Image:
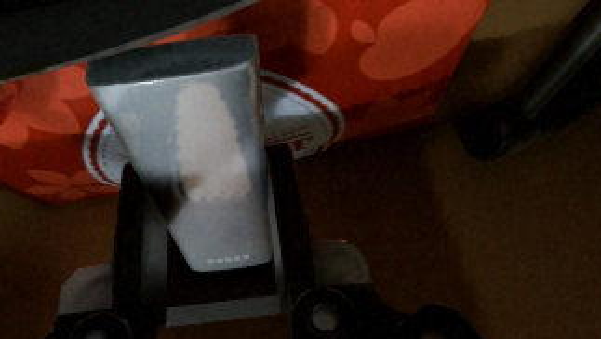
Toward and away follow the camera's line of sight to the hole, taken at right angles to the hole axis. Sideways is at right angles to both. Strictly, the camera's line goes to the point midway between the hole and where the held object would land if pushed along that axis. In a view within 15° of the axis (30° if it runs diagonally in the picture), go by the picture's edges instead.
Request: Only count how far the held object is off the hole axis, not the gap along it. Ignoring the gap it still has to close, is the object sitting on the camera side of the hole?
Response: Yes

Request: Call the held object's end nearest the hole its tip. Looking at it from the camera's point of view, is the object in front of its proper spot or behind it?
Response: front

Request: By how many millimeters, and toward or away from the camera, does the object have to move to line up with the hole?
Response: 2.2 mm away from the camera.

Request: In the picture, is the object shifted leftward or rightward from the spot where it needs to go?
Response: It's shifted rightward.

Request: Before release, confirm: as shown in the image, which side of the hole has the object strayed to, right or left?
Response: Right
